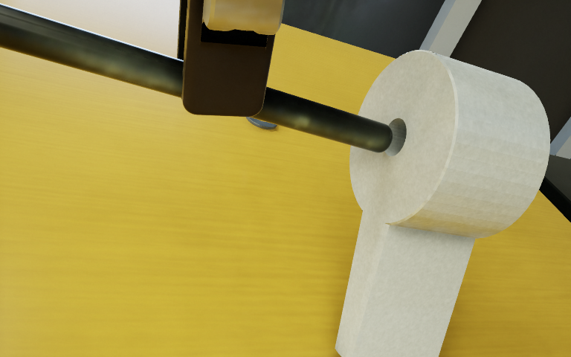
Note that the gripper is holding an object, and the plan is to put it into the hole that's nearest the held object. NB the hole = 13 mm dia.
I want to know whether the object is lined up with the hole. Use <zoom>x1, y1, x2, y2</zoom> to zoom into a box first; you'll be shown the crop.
<zoom>310, 80, 440, 210</zoom>
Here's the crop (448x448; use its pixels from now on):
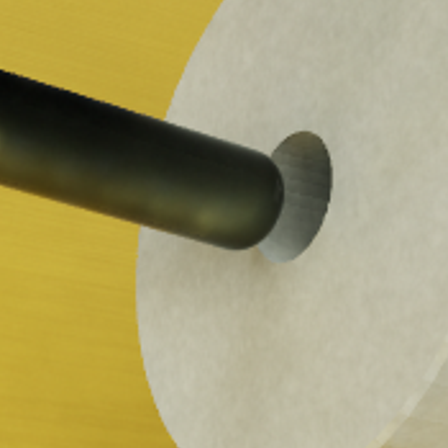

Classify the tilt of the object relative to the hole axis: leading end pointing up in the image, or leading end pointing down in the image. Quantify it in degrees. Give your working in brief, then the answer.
Leading end at [264, 207]
20 mm back along its center line: [92, 155]
If it were straight, that would be at [85, 165]
The difference has a component of 10.9 px up in the image
At about 10.92 px/mm, that's 10.9 / 10.92 = 1.0 mm
Its back end leans asin(1.0 / 20) = 3° that way, so its leading end points down in the image
Answer: Down, 3°

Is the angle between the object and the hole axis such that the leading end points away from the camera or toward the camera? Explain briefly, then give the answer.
If it were straight, the object would be seen about 58° from end-on
It's seen about 55° from end-on
Its back end leans 58 - 55 = 3° toward the camera, so its leading end points away from the camera
Answer: Away

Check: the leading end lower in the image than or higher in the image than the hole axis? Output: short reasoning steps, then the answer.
Leading end at [264, 207], hole at [291, 196]
Gap along the axis ≈ 2.2 mm
Pushed straight in, it lands at [283, 211]
Its miss has a component of 15.8 px down in the image
Scale that way ≈ 10.38 px/mm
Offset = 15.8 / 10.38 = 1.5 mm
Answer: Lower

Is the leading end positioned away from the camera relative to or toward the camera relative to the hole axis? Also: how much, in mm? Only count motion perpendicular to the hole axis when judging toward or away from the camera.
Away, 0.6 mm

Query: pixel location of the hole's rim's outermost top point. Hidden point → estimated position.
[308, 130]

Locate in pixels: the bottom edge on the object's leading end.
[251, 252]

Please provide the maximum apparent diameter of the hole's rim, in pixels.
136 px

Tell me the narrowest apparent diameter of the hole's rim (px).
74 px

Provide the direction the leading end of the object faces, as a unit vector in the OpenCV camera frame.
[0.88, 0.20, 0.43]
